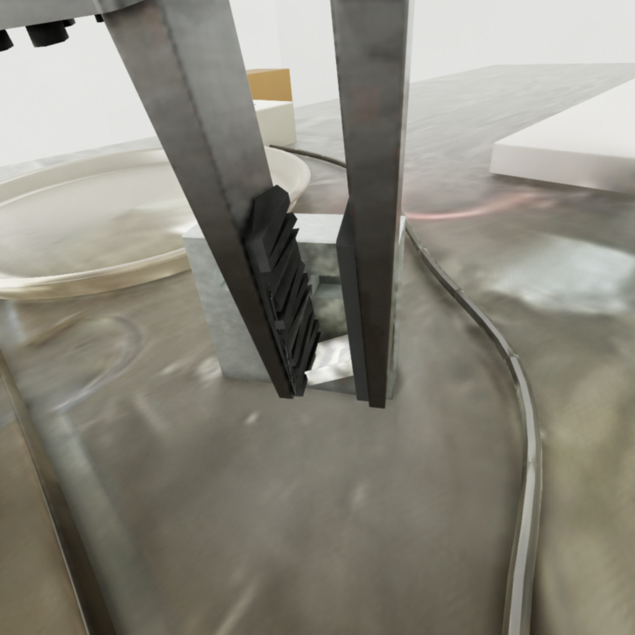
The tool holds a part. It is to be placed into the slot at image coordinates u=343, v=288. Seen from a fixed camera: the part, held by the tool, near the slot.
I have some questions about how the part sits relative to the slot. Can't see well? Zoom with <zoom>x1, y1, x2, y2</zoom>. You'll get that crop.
<zoom>270, 250, 450, 430</zoom>
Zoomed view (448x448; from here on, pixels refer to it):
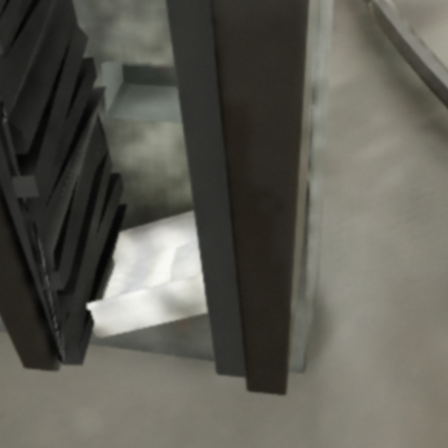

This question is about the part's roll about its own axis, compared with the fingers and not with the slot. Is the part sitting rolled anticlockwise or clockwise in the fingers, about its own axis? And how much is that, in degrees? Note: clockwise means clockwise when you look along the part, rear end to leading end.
anticlockwise, 23°

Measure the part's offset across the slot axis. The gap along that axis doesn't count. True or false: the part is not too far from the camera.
False

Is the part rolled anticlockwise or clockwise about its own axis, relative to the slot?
anticlockwise

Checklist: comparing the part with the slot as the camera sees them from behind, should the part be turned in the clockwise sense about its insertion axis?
Yes

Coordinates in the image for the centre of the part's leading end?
[177, 229]

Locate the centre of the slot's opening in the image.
[184, 95]

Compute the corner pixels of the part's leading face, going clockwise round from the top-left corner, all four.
[106, 231], [232, 194], [251, 227], [126, 261]

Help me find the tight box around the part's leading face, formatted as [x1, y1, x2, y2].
[106, 194, 251, 261]

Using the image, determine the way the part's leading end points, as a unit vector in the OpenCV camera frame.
[0.23, -0.58, 0.78]

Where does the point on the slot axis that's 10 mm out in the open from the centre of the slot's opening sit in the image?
[164, 145]

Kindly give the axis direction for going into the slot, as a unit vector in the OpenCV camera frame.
[0.26, -0.57, 0.78]

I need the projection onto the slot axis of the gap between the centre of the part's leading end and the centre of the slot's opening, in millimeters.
9.2 mm

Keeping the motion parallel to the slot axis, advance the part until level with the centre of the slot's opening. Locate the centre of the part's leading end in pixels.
[193, 180]

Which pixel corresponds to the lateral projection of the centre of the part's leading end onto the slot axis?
[165, 141]

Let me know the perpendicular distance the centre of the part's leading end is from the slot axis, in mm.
11.6 mm
